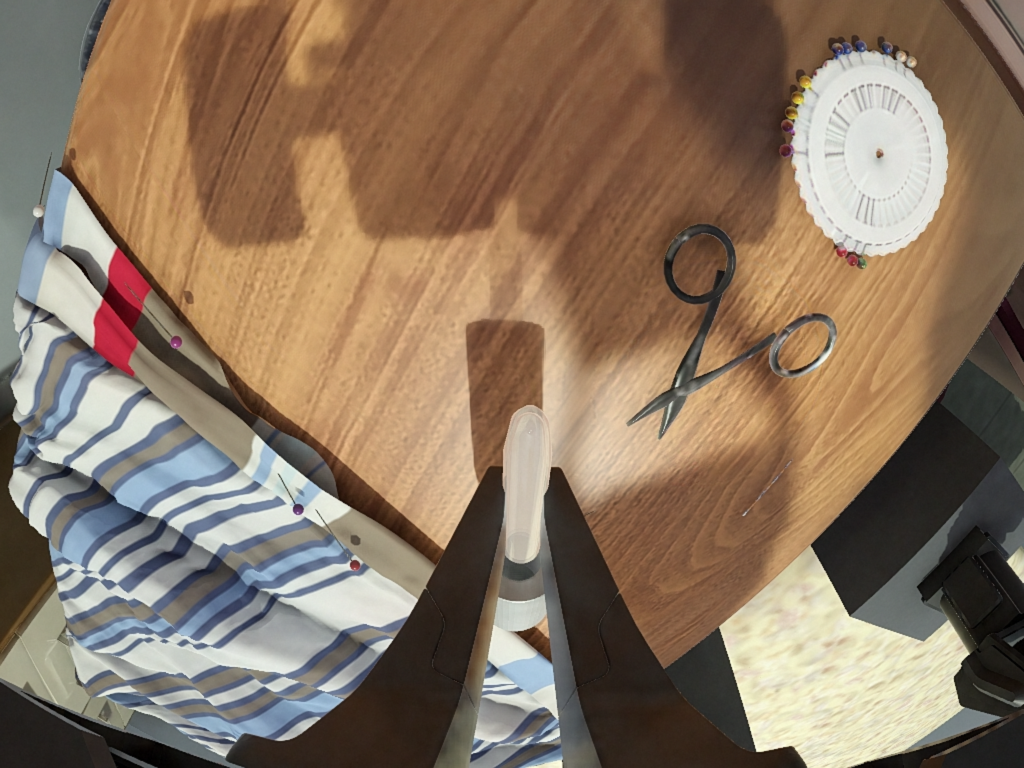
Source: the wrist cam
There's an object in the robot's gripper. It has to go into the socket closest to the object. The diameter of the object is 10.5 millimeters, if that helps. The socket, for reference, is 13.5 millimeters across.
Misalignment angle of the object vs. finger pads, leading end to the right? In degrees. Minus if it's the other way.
-1
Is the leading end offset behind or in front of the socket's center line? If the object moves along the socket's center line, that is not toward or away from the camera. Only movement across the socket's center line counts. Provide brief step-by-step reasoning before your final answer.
Leading end at (520, 545), socket at (518, 557)
Gap along the axis ≈ 0.3 mm
Pushed straight in, it lands at (520, 546)
Its miss has a component of 11.8 px away from the viewer
Scale that way ≈ 3.33 px/mm
Offset = 11.8 / 3.33 = 3.5 mm
So: behind
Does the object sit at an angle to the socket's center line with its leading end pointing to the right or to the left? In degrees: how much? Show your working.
Leading end at (520, 545)
50 mm back along its center line: (527, 463)
If it were straight, that would be at (528, 460)
The difference has a component of 1.6 px to the left
At about 5.14 px/mm, that's 1.6 / 5.14 = 0.3 mm
Its back end leans asin(0.3 / 50) = 0° that way
So: 0°
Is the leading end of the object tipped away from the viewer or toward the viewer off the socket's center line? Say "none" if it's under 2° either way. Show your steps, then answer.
If it were straight, the object would be seen about 20° from end-on
It's seen about 19° from end-on
Its back end leans 20 - 19 = 1° toward the viewer, so its leading end points away from the viewer
So: none
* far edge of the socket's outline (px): (520, 535)
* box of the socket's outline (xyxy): [494, 535, 542, 580]
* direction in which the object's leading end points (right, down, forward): [-0.01, 0.60, 0.80]
